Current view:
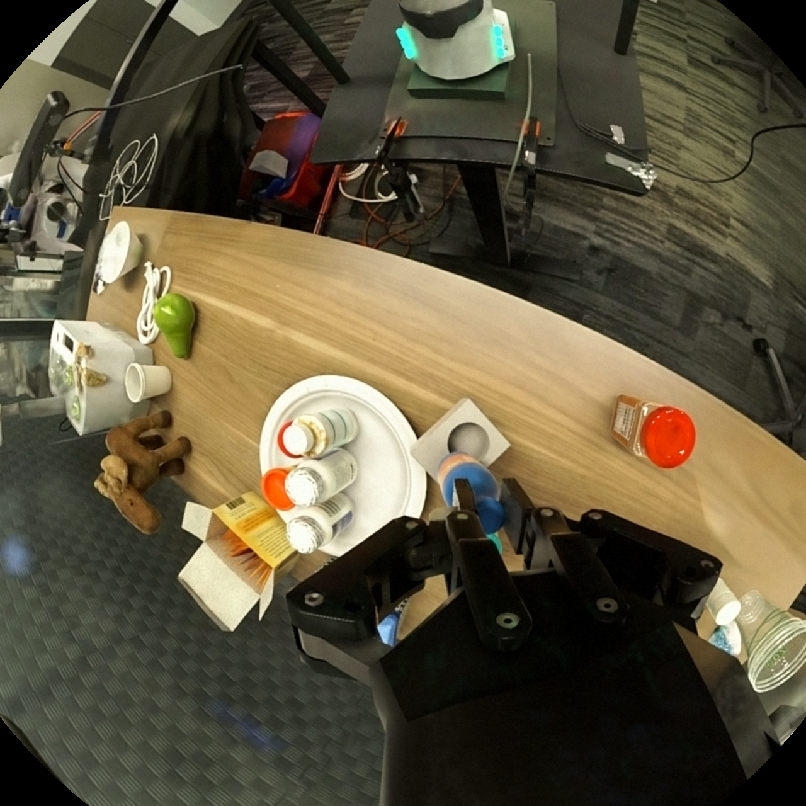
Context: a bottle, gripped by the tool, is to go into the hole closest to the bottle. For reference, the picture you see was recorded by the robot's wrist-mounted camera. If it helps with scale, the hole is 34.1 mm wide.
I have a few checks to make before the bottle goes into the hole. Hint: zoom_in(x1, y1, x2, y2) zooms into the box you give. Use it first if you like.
zoom_in(390, 390, 560, 560)
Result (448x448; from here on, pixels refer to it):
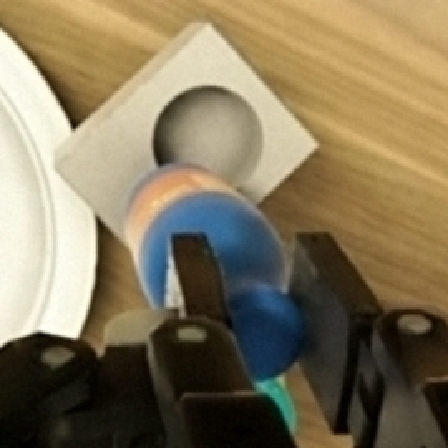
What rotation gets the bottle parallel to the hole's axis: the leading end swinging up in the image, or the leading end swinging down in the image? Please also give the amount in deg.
0.9° up
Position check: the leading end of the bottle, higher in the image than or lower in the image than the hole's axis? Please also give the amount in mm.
20 mm lower
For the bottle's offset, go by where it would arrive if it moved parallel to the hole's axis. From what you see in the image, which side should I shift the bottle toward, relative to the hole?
The right
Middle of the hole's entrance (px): [208, 141]
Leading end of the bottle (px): [180, 218]
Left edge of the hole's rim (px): [151, 142]
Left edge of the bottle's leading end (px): [123, 219]
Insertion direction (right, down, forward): [0.03, -0.01, 1.00]
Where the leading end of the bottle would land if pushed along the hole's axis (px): [174, 208]
